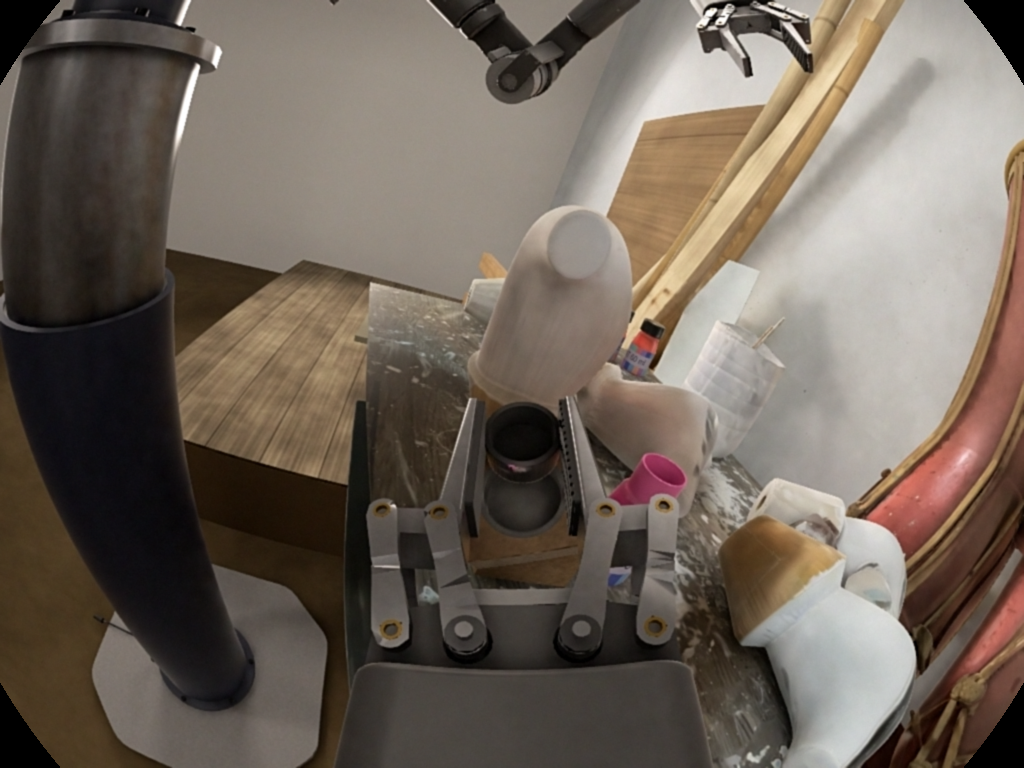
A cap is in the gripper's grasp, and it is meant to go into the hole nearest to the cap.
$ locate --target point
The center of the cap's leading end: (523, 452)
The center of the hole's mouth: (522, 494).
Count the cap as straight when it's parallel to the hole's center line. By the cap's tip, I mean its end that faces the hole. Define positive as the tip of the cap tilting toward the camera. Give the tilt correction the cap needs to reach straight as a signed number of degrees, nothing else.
-7

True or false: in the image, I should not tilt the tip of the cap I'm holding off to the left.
True

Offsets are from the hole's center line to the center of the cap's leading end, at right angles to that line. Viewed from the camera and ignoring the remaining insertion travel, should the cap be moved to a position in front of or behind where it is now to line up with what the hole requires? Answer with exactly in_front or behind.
in_front

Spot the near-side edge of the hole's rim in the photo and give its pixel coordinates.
(529, 531)

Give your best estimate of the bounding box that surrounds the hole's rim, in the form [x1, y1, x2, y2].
[483, 458, 561, 531]

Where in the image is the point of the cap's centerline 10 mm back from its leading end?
(522, 441)

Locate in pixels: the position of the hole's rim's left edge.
(484, 501)

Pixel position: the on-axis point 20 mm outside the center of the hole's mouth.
(519, 480)

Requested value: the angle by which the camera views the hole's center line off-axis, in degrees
18

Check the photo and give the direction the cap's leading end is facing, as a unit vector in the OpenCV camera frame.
[0.04, 0.65, 0.76]

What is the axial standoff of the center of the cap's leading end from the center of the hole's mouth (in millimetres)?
8.0
